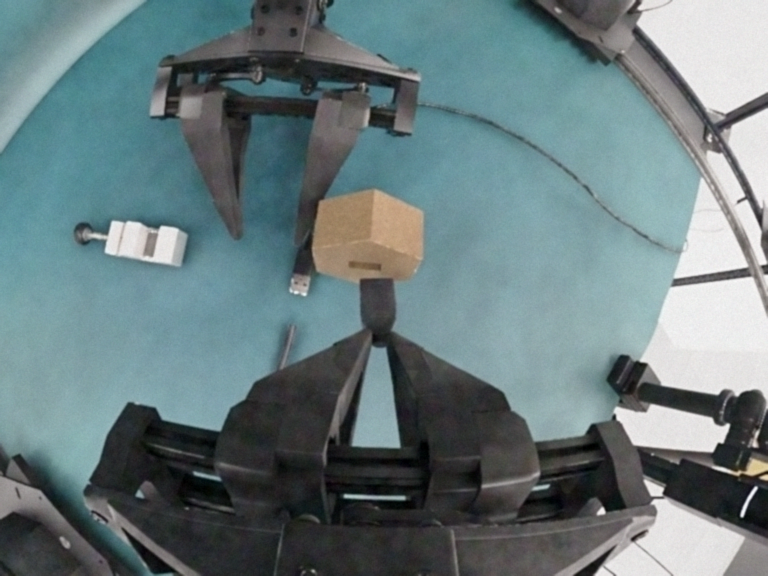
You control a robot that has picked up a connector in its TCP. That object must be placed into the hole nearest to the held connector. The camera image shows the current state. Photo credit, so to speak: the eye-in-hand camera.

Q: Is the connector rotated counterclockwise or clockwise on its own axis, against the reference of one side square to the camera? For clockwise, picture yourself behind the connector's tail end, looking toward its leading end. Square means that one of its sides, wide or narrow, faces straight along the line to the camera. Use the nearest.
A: Clockwise

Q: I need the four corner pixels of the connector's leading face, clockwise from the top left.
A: (359, 277), (394, 277), (392, 286), (359, 287)

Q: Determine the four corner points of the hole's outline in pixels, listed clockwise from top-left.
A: (348, 260), (383, 264), (381, 271), (347, 267)

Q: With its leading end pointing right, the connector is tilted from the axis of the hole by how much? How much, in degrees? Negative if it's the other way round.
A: -5.9

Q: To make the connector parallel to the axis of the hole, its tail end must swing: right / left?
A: Left

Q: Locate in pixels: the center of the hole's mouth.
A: (365, 266)

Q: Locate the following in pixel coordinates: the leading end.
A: (376, 282)

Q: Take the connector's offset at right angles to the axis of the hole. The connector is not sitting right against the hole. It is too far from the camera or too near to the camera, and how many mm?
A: Too near to the camera, by 6 mm.

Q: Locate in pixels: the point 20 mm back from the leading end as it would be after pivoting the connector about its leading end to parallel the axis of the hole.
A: (373, 320)

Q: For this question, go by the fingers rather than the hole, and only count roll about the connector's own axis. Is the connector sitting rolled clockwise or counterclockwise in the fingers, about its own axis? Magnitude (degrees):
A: 2.5° clockwise

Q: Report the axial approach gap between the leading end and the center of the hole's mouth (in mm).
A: 11

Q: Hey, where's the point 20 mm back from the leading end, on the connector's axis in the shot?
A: (378, 317)

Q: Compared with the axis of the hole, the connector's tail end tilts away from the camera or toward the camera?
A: Toward

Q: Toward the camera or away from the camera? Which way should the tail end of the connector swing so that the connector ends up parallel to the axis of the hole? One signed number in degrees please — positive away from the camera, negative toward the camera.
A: 14.0

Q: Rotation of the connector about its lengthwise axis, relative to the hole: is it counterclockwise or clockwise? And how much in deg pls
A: 2.4° counterclockwise

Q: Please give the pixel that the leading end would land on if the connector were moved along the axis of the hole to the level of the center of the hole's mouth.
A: (377, 263)

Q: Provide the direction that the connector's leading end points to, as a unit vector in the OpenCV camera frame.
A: [-0.06, -0.85, 0.53]
